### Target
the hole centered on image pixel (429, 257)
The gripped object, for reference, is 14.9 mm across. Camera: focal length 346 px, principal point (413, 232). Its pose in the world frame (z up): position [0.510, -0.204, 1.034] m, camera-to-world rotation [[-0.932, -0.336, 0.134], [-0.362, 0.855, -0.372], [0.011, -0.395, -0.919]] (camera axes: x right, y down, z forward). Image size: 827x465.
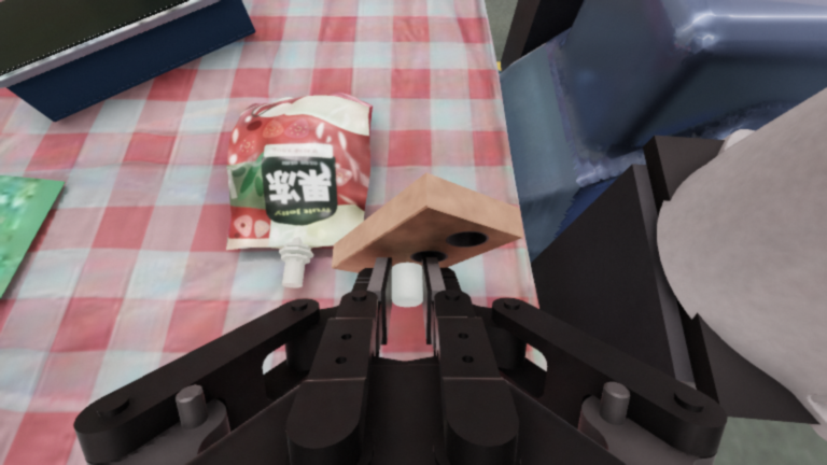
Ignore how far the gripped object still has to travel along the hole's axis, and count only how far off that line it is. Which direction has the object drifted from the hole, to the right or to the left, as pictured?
It has drifted to the left.
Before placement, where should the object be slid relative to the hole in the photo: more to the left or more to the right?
It should be slid more to the right.
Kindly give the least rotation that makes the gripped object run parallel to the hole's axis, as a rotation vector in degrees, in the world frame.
[-6, -2, 0]
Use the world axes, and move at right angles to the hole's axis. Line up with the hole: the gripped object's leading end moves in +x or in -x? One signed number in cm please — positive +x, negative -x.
-0.9
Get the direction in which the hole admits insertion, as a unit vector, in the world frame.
[0.36, -0.93, 0.00]
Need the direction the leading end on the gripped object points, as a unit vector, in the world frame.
[0.36, -0.93, -0.11]
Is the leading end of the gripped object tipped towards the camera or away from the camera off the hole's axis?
away
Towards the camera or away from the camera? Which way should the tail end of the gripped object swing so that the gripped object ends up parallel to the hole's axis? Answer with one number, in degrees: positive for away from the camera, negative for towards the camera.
6
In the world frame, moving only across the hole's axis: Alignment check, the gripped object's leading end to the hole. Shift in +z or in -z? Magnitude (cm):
0.2 cm -z
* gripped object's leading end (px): (407, 268)
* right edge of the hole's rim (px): (446, 257)
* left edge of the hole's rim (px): (412, 257)
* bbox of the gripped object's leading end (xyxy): [391, 262, 423, 275]
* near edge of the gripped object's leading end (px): (407, 262)
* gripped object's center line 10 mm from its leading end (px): (407, 289)
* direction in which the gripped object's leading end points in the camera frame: [0.00, -0.87, 0.49]
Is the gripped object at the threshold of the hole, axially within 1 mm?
no
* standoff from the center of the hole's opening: 0.6 cm
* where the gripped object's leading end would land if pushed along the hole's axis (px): (407, 255)
